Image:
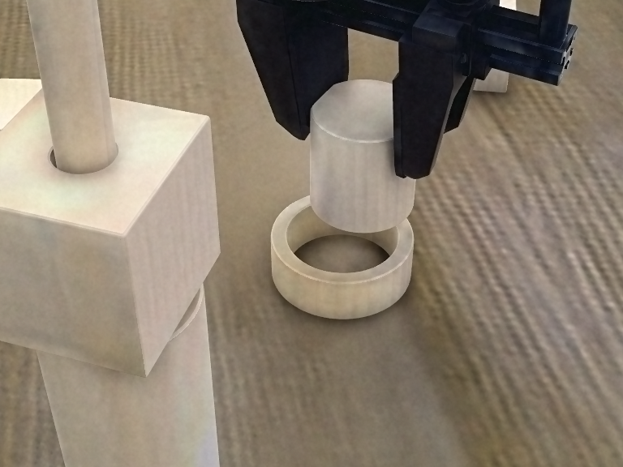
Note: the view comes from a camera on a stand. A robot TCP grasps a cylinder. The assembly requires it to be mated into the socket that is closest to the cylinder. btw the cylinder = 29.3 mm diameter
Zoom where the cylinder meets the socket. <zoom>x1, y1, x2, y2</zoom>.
<zoom>270, 80, 530, 340</zoom>
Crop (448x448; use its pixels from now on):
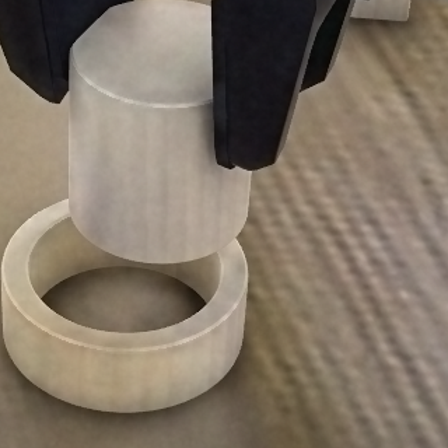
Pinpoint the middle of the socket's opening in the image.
(124, 264)
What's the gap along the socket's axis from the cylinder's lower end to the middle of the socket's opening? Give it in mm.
13.9 mm
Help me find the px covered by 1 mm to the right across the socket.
5.9
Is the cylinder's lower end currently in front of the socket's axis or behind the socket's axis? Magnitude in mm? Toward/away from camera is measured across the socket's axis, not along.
In front, 1.1 mm
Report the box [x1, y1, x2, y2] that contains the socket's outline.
[27, 203, 221, 331]
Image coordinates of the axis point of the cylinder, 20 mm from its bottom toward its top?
(163, 106)
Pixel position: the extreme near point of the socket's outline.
(121, 330)
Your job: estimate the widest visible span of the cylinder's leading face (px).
179 px
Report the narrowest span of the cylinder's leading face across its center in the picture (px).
113 px
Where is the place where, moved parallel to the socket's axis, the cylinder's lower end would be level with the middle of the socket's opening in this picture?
(155, 269)
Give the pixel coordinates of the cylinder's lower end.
(158, 205)
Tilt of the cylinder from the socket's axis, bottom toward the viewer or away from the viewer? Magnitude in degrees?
Away, 0.5 degrees
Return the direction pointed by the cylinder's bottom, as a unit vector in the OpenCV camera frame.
[-0.01, 0.75, 0.66]
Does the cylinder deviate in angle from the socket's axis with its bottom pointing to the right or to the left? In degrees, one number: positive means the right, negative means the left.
-0.2
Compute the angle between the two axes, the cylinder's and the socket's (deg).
0.6 degrees
